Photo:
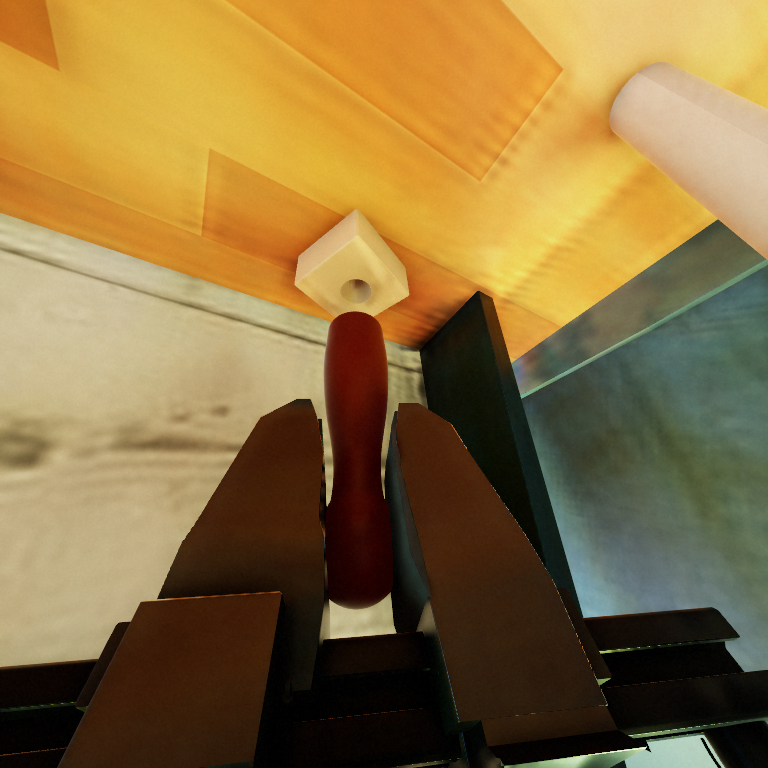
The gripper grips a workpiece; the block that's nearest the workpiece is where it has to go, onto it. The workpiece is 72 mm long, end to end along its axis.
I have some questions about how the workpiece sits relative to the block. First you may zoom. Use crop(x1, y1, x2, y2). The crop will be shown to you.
crop(110, 150, 560, 600)
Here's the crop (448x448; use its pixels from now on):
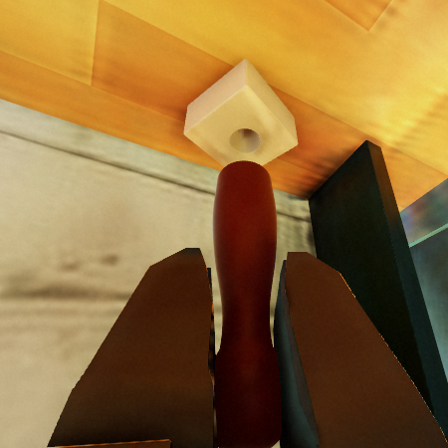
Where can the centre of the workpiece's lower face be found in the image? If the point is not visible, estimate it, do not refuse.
(244, 181)
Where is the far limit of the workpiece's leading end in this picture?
(244, 200)
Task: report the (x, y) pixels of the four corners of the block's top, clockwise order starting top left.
(182, 134), (246, 84), (299, 145), (239, 180)
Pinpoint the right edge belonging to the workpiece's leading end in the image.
(271, 181)
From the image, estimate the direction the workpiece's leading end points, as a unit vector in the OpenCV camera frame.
[-0.07, -0.77, 0.63]
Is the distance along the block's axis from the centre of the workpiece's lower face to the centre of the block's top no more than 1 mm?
no
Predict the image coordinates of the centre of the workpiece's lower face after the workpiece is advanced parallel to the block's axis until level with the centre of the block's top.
(243, 138)
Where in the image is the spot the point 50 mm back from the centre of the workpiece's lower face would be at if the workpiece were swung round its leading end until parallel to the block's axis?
(246, 341)
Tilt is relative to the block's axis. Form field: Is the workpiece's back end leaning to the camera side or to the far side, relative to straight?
The back end leans 6° to the camera side.
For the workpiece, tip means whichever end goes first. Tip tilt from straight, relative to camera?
6° away from the camera.
